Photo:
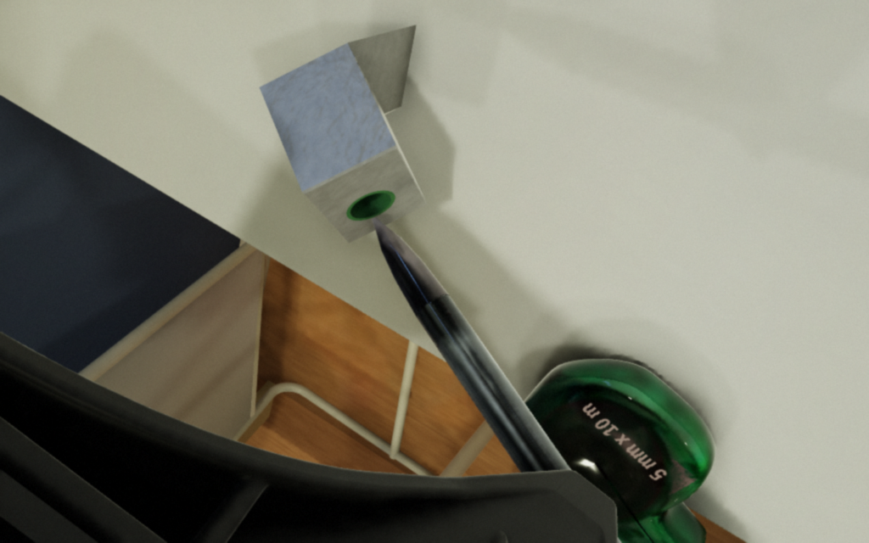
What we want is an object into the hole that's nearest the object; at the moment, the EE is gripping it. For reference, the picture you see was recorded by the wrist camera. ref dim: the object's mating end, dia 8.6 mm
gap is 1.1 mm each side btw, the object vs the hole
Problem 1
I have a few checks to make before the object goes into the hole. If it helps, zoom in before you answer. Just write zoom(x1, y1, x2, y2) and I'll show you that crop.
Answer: zoom(250, 130, 450, 330)
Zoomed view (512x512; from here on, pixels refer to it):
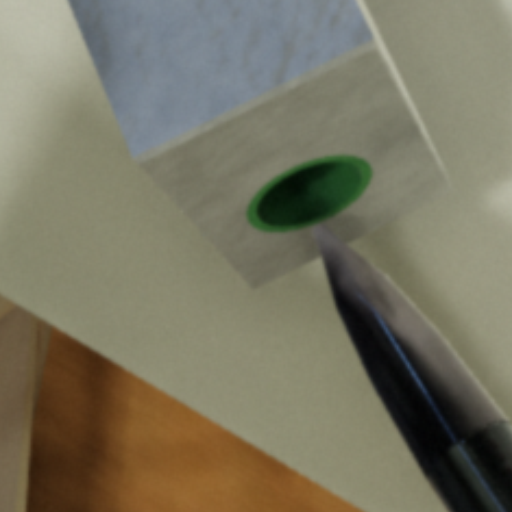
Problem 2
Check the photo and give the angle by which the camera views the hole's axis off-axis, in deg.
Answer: 63
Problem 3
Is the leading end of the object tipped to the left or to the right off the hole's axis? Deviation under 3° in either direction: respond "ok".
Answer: left
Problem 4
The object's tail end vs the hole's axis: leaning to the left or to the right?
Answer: right
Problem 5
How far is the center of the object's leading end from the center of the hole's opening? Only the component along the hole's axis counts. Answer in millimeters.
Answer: 5 mm
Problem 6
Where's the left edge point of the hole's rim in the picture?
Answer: [257, 217]
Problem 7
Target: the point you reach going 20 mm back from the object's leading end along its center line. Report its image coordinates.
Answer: [432, 394]
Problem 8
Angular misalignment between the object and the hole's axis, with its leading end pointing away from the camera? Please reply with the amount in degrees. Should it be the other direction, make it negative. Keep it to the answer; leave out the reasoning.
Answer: 1
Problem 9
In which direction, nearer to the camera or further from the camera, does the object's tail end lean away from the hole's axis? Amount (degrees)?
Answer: 1° nearer
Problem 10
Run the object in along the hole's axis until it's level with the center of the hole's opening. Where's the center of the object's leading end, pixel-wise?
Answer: [296, 180]
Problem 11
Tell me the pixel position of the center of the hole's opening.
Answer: [309, 194]
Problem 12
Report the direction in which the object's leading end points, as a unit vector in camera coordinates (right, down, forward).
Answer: [-0.54, -0.77, 0.34]
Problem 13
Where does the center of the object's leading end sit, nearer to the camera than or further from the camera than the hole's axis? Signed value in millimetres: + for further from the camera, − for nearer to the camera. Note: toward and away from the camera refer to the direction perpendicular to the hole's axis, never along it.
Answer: -4
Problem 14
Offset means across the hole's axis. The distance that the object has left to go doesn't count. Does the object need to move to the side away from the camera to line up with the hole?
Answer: Yes
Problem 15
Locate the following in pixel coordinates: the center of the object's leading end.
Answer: [318, 228]
